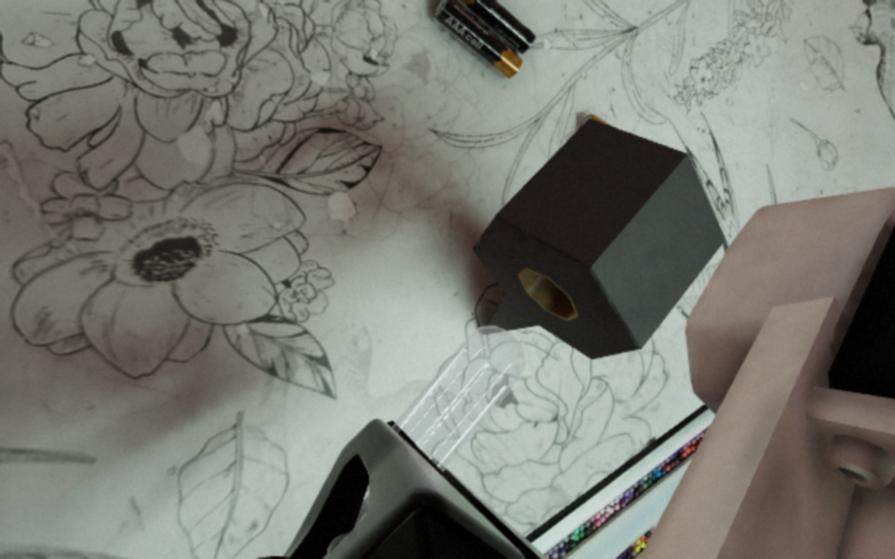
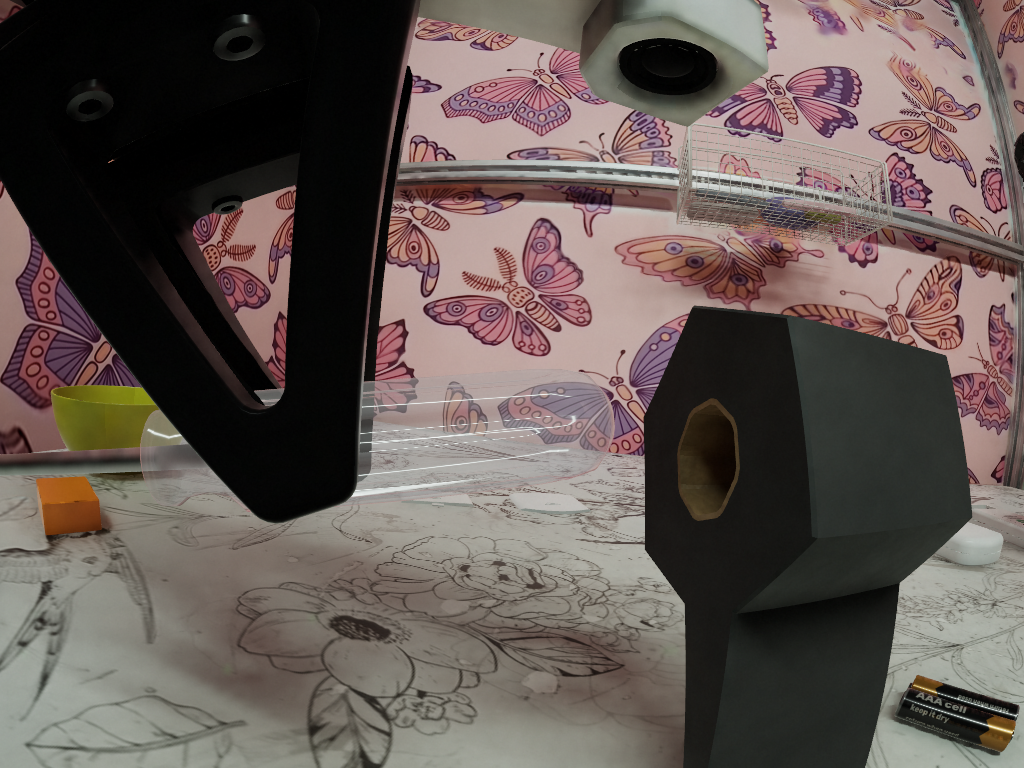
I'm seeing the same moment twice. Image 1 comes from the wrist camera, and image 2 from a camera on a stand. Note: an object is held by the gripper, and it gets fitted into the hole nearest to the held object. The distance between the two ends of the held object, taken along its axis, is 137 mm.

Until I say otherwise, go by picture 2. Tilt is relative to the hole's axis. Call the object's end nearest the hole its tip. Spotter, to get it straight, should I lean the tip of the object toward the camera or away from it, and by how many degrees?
Toward the camera, 5°
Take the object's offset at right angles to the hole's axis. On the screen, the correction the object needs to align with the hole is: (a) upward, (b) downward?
(b) downward
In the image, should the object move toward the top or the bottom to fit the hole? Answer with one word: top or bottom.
bottom
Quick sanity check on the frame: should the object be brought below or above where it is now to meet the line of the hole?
Below
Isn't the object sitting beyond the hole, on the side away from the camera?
Yes
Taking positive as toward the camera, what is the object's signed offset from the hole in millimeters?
-2.3 mm
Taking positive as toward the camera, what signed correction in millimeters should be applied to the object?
+2.3 mm
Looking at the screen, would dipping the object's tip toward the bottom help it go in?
Yes
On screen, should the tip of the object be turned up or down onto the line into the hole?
down
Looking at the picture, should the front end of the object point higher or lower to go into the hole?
lower
